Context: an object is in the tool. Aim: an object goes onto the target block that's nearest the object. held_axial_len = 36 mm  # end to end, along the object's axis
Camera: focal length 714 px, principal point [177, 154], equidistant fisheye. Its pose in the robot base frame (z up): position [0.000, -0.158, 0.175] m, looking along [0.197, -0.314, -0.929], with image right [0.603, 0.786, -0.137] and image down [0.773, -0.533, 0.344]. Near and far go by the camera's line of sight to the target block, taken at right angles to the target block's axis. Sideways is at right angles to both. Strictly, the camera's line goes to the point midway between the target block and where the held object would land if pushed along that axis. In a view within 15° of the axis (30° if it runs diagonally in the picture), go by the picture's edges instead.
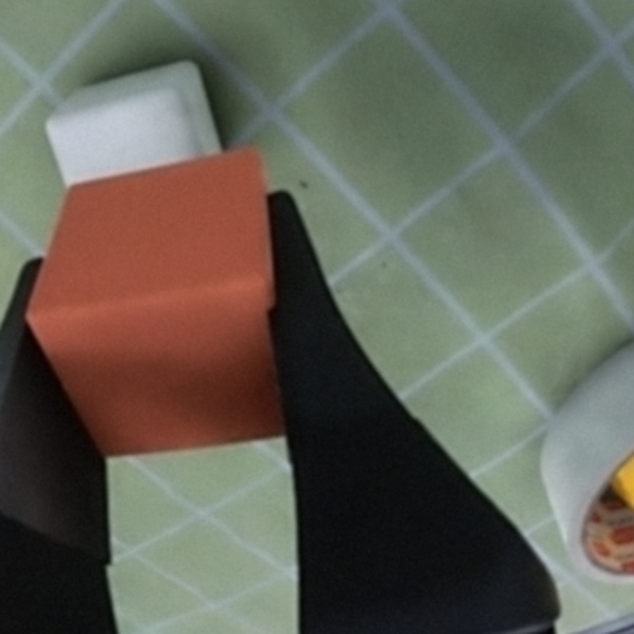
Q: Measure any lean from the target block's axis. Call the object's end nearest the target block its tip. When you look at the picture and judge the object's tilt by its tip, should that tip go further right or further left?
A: The tip should go further right.

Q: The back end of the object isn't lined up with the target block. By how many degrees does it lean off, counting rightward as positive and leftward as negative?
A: +8°

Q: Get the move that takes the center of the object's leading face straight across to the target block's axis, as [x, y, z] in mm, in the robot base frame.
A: [-12.0, -11.7, 0.0]

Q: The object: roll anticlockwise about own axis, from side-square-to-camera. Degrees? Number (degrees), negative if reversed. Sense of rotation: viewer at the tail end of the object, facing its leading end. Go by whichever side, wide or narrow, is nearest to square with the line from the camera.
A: 18

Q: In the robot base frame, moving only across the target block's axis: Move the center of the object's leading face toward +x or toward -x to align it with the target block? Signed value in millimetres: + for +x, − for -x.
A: -12.0

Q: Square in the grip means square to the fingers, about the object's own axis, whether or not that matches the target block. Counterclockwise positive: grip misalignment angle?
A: -6°

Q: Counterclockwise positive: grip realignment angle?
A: +6°

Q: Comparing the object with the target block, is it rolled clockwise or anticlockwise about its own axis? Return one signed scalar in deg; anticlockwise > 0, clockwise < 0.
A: -2

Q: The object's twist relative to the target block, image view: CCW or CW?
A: CW

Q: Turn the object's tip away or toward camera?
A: away

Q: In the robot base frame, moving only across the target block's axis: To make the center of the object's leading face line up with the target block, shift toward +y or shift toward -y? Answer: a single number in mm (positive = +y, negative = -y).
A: -11.7
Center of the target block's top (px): [129, 169]
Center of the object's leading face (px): [186, 241]
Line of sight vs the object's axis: 37°
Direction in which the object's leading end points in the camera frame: [0.05, -0.50, 0.86]
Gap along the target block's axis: 28.4 mm
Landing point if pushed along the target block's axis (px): [202, 183]
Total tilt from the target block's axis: 11°
